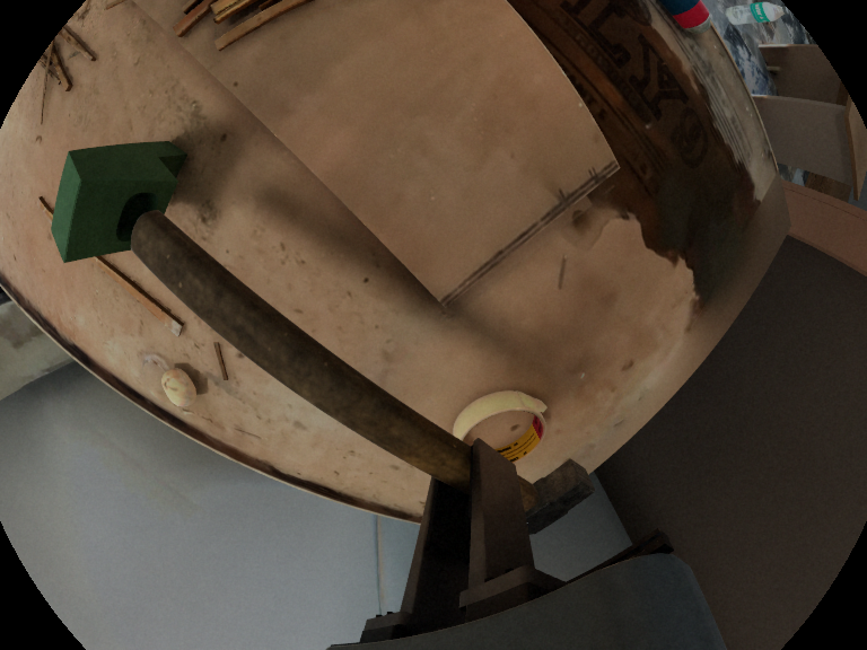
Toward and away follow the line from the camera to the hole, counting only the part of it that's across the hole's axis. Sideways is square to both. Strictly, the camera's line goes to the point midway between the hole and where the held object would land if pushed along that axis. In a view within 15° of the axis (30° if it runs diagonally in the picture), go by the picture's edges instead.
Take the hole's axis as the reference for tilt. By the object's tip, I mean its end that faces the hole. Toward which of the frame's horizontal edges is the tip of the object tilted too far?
Toward the bottom edge
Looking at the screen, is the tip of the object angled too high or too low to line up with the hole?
Too low
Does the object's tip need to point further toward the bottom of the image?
No
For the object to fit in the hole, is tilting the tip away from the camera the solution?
Yes
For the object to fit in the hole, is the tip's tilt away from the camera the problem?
No
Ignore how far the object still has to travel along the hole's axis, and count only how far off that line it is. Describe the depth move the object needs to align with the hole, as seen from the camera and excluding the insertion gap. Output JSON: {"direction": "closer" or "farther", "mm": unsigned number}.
{"direction": "farther", "mm": 4}
